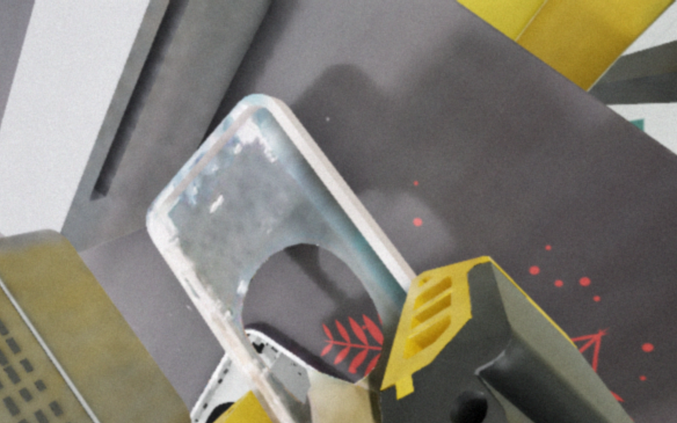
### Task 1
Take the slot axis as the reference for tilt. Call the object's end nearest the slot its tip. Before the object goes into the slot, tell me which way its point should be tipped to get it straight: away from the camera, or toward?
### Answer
Toward
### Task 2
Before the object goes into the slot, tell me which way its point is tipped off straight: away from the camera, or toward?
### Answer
Away
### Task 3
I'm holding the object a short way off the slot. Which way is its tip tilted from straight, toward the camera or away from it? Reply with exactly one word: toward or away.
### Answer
away
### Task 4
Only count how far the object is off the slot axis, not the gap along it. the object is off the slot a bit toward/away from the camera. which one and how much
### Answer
away, 19 mm
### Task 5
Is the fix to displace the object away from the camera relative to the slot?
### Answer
No
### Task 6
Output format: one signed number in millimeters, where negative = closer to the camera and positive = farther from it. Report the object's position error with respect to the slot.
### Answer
19
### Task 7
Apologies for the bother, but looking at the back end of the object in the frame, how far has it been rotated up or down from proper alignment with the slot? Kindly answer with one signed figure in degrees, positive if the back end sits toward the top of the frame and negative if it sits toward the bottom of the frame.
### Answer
-17.3°
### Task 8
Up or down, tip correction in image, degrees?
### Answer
Down 17.3°
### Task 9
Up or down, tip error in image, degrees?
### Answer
Up 17.3°
